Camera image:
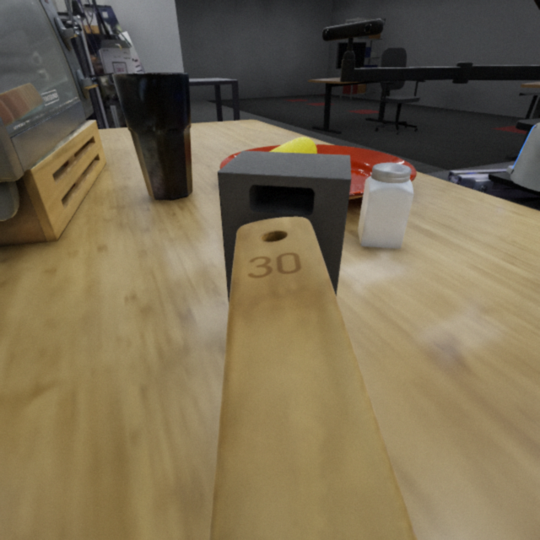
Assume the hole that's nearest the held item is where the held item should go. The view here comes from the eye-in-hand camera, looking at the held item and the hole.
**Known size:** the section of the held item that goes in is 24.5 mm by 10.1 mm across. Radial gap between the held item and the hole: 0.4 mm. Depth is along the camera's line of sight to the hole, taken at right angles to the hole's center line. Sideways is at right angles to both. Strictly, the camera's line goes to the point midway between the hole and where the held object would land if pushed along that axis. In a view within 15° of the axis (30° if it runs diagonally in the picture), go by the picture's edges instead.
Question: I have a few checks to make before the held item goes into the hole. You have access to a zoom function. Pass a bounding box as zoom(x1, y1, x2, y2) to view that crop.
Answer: zoom(110, 120, 380, 390)
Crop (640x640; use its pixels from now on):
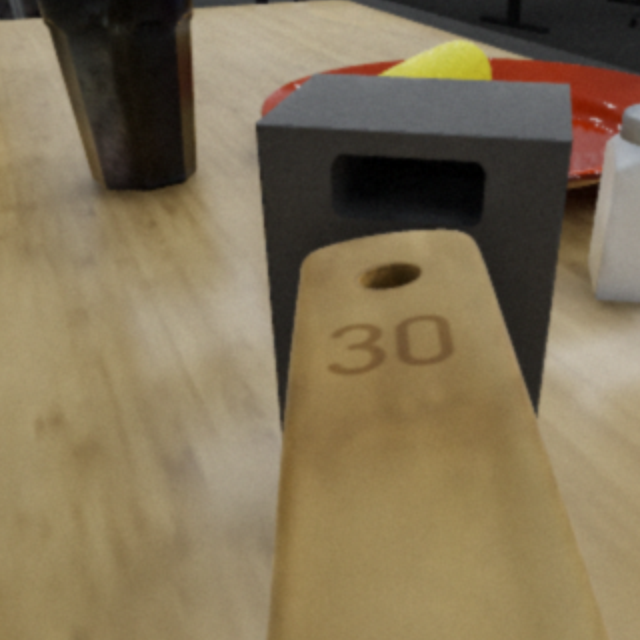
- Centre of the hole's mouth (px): (406, 190)
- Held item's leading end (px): (389, 258)
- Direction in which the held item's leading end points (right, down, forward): [-0.03, -0.50, 0.86]
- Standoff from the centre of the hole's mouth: 18.0 mm
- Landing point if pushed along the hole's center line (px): (408, 214)
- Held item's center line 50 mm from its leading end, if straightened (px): (292, 479)
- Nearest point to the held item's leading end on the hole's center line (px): (386, 233)
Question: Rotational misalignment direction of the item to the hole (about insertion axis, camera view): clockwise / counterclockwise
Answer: counterclockwise
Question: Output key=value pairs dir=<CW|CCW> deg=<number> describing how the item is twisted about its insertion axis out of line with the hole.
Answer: dir=CCW deg=8
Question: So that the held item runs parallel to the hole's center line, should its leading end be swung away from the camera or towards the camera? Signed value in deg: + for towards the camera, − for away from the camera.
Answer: 6
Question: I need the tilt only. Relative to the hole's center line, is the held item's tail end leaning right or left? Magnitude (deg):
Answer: Right, 11°
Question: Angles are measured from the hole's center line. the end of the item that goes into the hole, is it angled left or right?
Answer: left
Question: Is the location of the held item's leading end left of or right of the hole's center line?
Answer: Right
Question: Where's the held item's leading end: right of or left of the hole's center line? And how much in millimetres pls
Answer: Right, 1.9 mm
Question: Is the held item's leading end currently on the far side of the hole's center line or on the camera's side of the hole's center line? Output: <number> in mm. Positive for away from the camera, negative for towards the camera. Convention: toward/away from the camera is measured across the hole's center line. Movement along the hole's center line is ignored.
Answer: 3.5
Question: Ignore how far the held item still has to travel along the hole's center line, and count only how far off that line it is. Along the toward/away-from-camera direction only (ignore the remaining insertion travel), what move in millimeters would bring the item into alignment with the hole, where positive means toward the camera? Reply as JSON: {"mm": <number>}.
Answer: {"mm": 3.5}
